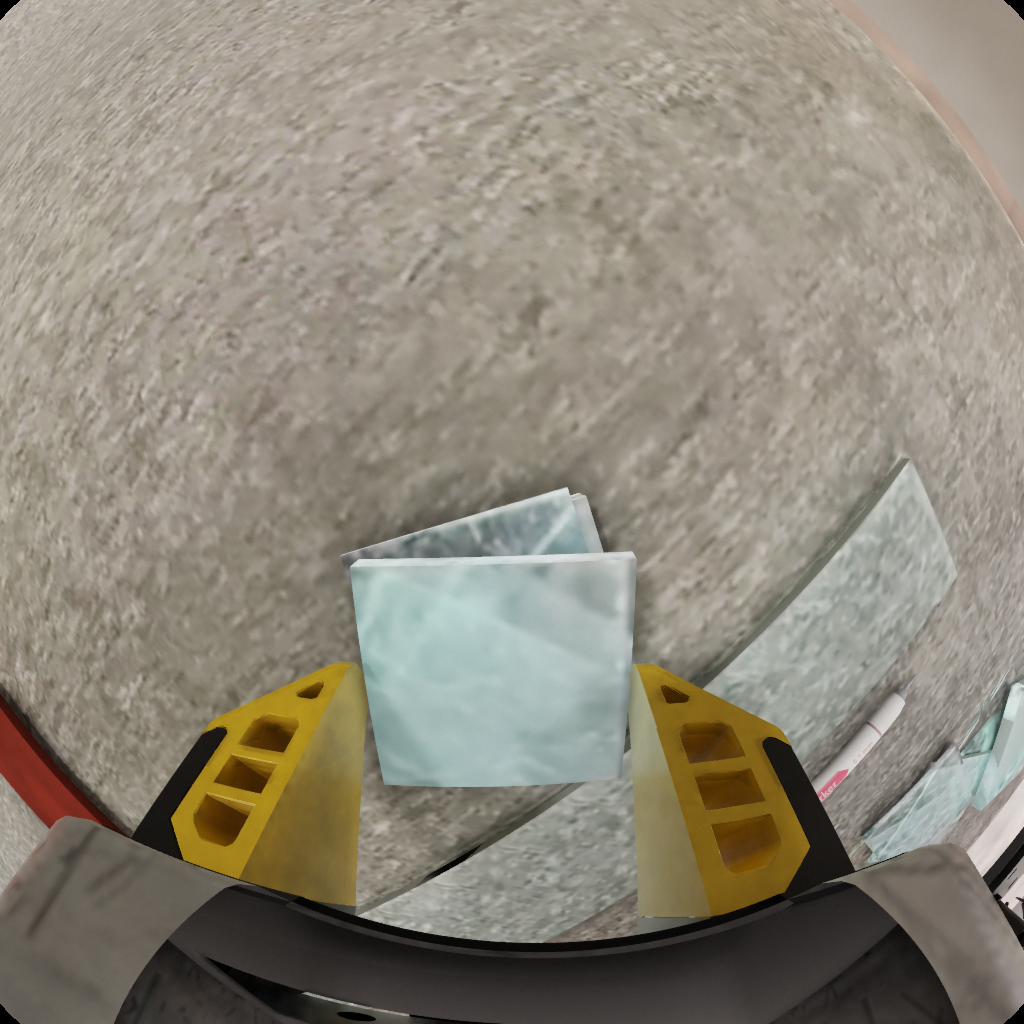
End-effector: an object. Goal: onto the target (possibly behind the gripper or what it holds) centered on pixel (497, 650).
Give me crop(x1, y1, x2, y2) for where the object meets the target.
crop(150, 390, 640, 880)
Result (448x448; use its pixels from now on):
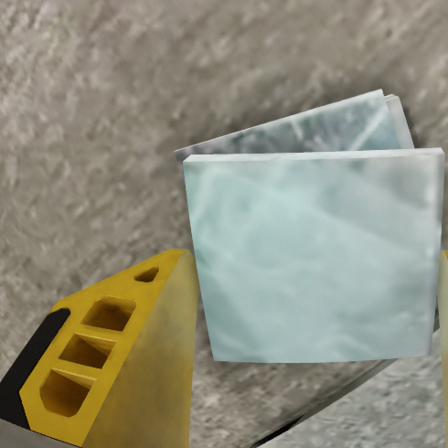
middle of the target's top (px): x=317, y=238
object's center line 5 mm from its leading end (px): x=314, y=275
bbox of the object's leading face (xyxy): [186, 148, 441, 350]
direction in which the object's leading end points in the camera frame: [0.05, -0.20, 0.98]
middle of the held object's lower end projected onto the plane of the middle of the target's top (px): x=315, y=249
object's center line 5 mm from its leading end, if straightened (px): x=316, y=274
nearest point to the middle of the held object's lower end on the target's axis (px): x=318, y=254
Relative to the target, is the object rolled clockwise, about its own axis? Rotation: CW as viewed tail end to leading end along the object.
yes
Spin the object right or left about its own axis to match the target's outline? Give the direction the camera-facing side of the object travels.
left
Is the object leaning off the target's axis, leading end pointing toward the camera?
yes
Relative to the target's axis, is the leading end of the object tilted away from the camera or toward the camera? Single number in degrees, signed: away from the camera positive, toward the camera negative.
-5.4
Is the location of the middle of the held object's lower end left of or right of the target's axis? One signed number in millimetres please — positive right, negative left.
-0.9
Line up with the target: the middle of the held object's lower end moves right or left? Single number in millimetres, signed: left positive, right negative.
-0.9
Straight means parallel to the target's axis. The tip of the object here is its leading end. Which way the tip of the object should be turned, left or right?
It should be turned to the left.
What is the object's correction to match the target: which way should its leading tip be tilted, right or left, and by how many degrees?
Left, 6.4 degrees
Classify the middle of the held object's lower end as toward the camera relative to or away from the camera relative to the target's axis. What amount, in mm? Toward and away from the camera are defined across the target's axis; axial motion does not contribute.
away, 3.7 mm
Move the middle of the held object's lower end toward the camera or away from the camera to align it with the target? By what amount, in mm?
toward, 3.7 mm
